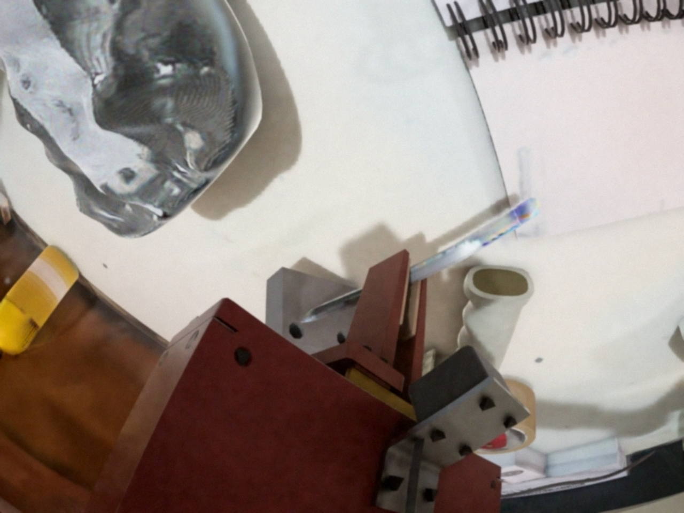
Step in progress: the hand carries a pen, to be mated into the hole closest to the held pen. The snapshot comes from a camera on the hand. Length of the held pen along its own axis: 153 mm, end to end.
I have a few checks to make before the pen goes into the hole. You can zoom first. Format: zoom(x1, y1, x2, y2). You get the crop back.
zoom(250, 280, 350, 380)
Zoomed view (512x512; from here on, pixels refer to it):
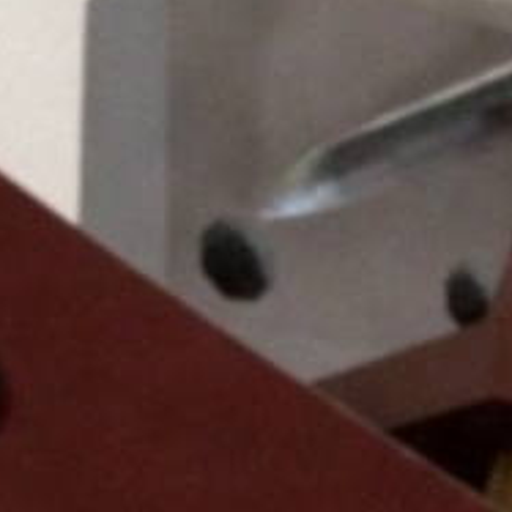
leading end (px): (256, 211)
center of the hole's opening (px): (238, 258)
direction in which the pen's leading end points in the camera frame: [-0.68, 0.40, 0.61]
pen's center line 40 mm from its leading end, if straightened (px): (455, 95)
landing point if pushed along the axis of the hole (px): (241, 220)
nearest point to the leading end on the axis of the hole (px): (254, 250)
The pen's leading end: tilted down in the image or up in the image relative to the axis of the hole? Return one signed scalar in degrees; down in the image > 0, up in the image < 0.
-4
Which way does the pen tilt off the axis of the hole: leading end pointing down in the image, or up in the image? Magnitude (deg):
up, 4°
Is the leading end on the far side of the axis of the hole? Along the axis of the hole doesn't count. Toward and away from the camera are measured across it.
yes
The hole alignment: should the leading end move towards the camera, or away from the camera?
towards
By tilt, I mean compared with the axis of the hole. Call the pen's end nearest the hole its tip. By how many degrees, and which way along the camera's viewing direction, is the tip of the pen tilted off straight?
3° toward the camera
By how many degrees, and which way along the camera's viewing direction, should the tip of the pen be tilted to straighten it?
3° away from the camera
